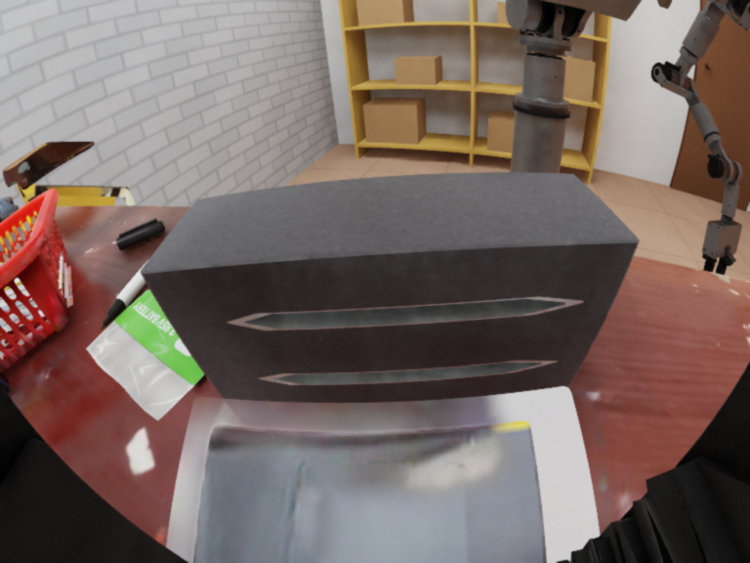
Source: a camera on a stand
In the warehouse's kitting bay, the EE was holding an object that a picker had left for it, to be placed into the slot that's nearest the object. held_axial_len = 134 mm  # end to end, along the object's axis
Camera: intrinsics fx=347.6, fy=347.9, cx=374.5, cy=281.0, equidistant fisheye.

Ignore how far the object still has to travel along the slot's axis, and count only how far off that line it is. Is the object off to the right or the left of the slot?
It's off to the left.

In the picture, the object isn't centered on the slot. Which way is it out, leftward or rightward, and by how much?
Leftward, 8.3 mm

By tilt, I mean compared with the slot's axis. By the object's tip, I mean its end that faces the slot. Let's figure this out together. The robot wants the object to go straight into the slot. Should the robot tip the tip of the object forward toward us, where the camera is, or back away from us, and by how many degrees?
Back away from us, 11 degrees.
